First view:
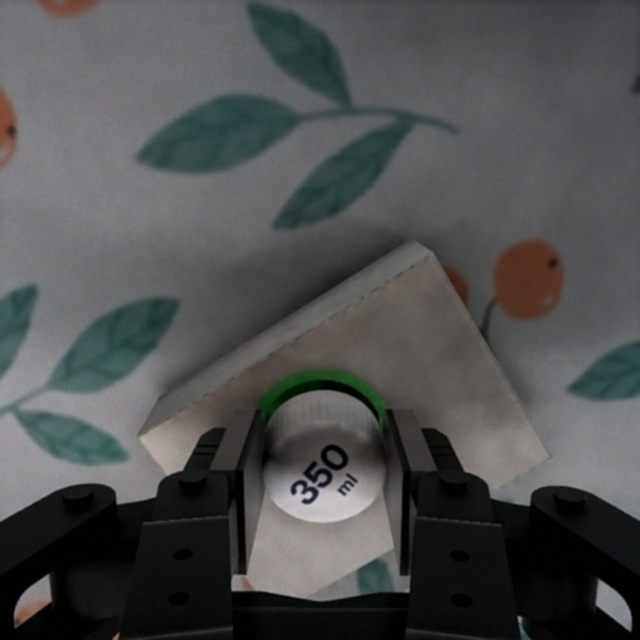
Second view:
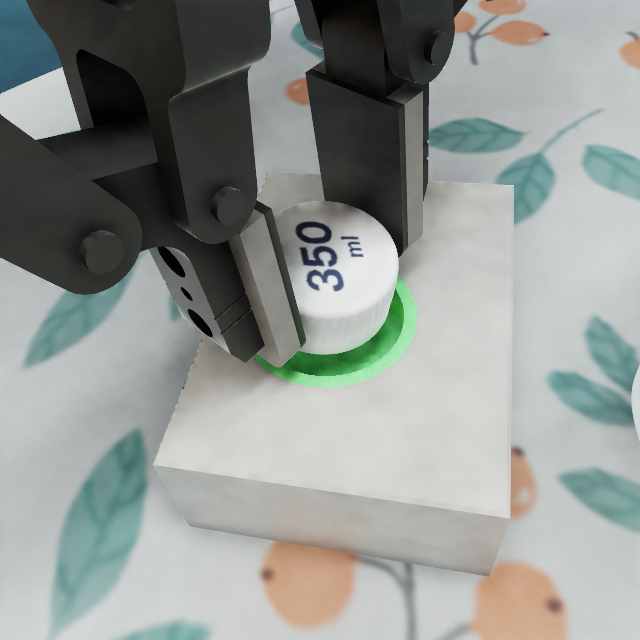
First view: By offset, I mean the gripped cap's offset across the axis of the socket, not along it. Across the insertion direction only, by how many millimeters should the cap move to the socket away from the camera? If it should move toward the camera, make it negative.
+2.0 mm
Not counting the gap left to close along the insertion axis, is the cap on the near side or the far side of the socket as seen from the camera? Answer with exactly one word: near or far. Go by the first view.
near
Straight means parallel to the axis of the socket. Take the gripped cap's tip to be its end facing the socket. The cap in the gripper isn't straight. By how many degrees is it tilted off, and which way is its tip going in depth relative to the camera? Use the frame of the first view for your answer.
11°, tip toward the camera
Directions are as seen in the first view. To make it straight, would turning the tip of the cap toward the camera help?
No
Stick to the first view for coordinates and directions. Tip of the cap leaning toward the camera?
Yes
